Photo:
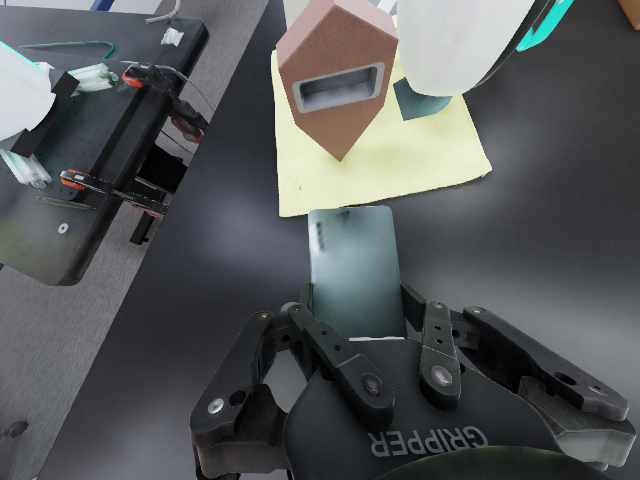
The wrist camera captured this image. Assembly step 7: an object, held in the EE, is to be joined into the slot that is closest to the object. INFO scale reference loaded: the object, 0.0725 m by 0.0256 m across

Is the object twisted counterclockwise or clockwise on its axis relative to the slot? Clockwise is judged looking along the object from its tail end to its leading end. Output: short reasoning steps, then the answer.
Across its leading end, its midline runs from (310, 212) to (384, 208)
Matched to the slot, that would run from (311, 214) to (386, 207)
So it's rolled about 8° clockwise
Answer: clockwise

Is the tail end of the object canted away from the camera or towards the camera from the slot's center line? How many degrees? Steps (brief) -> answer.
If it were straight, the object would be seen about 69° from end-on
It's seen about 72° from end-on
Its tail end leans 72 - 69 = 3° away from the camera, so its leading end points towards the camera
Answer: 3° away

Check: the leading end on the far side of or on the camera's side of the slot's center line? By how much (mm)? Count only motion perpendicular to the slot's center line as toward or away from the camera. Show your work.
Leading end at (347, 210), slot at (337, 90)
Gap along the axis ≈ 126.0 mm
Pushed straight in, it lands at (329, 101)
Its miss has a component of 7.7 px away from the camera
Scale that way ≈ 0.91 px/mm
Offset = 7.7 / 0.91 = 8.5 mm
Answer: 8.5 mm to the far side
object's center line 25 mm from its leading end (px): (350, 237)
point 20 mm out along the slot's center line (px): (340, 106)
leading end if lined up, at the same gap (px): (359, 204)
